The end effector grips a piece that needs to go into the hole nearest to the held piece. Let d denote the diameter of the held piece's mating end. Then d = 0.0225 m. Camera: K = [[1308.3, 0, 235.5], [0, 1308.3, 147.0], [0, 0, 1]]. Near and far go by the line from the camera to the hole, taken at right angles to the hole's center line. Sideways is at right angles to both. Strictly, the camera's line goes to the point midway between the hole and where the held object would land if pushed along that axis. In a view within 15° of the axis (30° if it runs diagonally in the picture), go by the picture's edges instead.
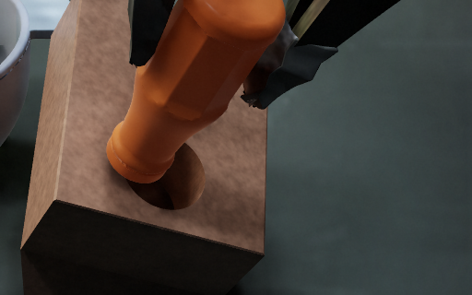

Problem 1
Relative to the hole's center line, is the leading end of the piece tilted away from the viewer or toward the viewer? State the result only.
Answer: Toward

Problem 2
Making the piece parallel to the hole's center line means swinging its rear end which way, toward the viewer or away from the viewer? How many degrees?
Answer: Toward, 7 deg

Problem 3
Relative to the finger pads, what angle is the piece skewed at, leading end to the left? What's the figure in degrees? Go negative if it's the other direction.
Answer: 0

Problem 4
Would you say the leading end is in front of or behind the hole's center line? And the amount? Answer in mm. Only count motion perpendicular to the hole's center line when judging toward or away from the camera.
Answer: In front, 5.7 mm

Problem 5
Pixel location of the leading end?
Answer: [135, 158]

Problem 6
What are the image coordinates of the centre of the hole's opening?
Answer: [164, 170]

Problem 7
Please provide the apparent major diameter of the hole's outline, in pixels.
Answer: 90 px

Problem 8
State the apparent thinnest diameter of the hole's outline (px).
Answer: 70 px

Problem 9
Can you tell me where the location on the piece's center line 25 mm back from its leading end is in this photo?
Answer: [167, 108]

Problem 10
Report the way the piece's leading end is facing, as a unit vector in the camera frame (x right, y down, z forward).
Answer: [-0.43, 0.60, 0.68]

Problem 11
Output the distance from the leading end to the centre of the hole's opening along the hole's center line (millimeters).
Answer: 3.4 mm

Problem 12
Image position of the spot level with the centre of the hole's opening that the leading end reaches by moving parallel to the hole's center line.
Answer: [131, 163]
